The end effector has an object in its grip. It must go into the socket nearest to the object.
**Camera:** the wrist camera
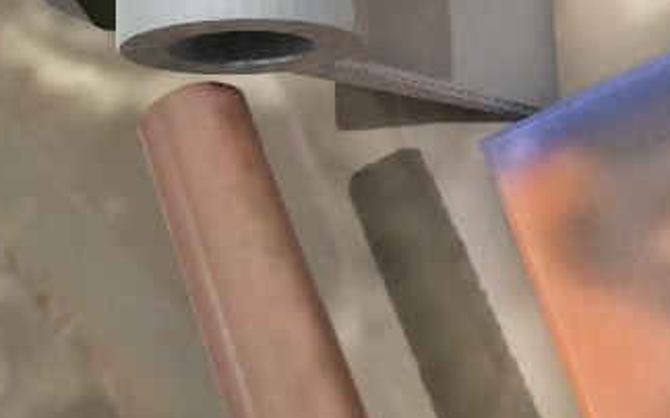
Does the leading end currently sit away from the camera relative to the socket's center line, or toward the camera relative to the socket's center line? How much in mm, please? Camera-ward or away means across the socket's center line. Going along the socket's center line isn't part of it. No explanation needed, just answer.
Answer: 2.8 mm away
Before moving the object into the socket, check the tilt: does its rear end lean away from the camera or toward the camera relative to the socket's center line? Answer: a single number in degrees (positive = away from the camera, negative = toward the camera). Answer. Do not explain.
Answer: -14
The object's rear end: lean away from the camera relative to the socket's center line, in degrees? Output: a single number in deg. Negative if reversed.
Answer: -14
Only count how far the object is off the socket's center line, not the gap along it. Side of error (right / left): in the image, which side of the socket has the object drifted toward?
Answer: Left
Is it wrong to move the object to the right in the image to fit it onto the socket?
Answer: No
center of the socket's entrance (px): [242, 48]
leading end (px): [188, 103]
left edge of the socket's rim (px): [166, 50]
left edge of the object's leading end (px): [133, 119]
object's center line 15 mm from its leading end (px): [241, 256]
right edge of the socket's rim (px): [316, 47]
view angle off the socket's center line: 77°
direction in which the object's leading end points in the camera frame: [-0.36, -0.85, 0.40]
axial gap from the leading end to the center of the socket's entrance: 4.2 mm
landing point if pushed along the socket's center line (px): [187, 57]
